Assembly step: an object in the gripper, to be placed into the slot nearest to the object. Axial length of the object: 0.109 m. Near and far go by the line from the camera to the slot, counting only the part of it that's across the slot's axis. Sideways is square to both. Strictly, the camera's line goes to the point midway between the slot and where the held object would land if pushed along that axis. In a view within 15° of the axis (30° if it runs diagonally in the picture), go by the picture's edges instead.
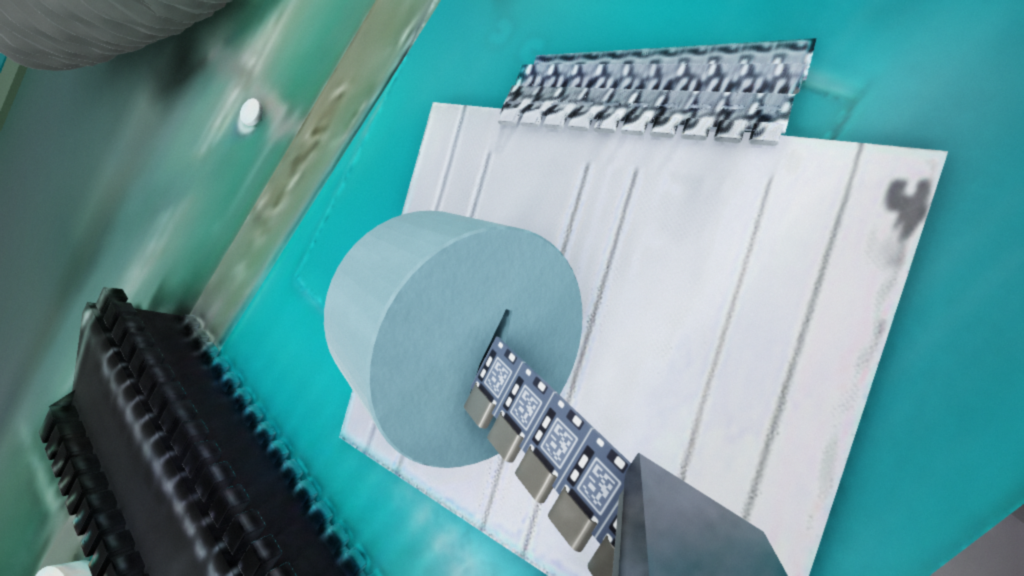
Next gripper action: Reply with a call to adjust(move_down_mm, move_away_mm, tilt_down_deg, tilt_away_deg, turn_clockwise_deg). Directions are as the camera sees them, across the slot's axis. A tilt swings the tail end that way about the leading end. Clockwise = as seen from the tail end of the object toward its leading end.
adjust(-5.5, 2.4, -8, -9, 0)
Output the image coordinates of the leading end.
(480, 369)
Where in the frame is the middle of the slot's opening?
(494, 353)
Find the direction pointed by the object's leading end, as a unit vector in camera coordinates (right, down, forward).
[-0.59, -0.44, 0.68]
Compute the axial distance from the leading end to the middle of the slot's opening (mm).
1.9
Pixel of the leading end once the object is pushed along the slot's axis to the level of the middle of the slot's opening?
(476, 366)
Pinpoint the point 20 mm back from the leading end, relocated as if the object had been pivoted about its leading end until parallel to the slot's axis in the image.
(530, 408)
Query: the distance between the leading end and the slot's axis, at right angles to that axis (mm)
6.0
